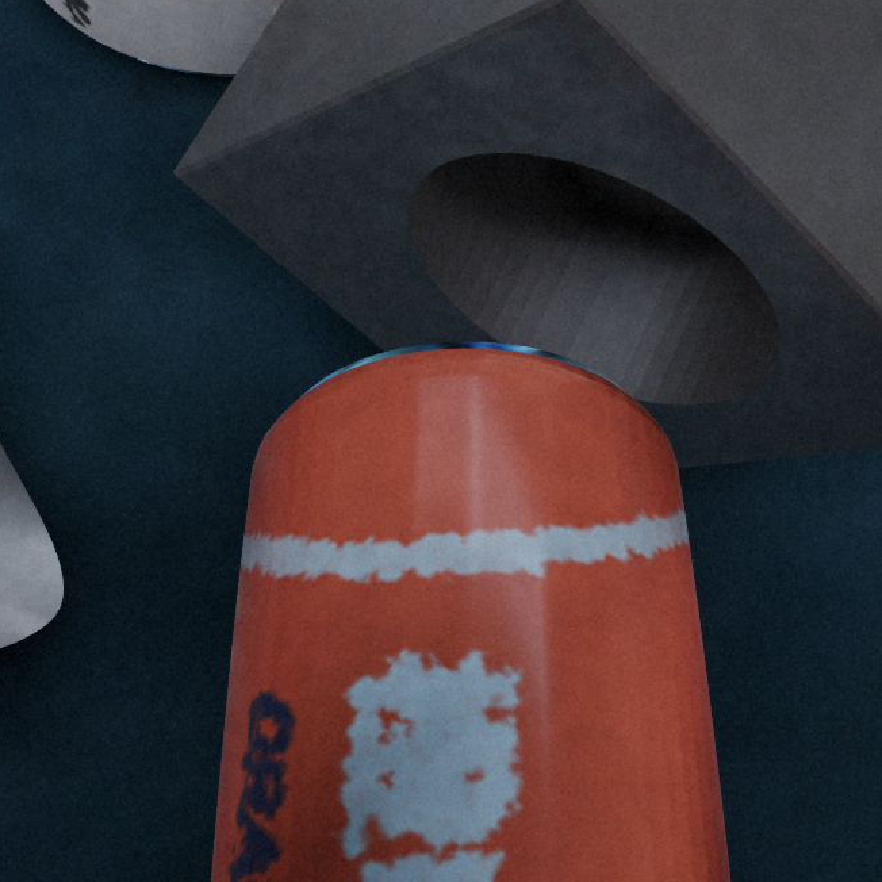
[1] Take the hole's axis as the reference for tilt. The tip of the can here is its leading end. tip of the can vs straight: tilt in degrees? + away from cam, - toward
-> +13°
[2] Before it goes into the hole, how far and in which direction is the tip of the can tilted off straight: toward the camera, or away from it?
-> 13° away from the camera
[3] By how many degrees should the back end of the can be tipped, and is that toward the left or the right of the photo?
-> 23°, toward the left.
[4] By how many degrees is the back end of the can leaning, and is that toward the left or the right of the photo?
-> 23°, toward the right.
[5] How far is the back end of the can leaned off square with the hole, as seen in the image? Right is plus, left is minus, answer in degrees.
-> 23°
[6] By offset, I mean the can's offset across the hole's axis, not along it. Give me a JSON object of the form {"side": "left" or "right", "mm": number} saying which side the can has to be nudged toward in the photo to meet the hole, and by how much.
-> {"side": "right", "mm": 5.3}
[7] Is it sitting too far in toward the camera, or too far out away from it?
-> Too far in toward the camera
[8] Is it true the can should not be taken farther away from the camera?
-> No
